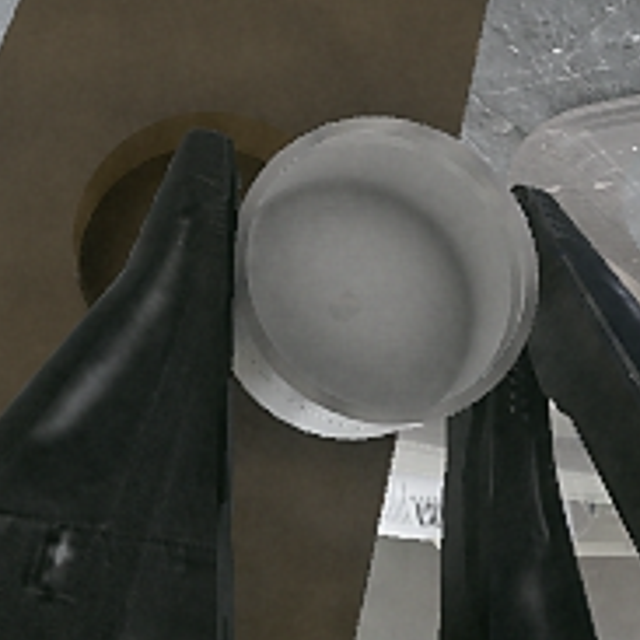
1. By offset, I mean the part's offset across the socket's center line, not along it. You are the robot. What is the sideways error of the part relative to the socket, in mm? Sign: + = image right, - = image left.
+17 mm
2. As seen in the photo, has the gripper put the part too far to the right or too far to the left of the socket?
It has put it too far to the right.
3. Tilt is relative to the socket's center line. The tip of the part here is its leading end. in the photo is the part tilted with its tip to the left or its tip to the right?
left
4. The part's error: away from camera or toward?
Toward the camera.
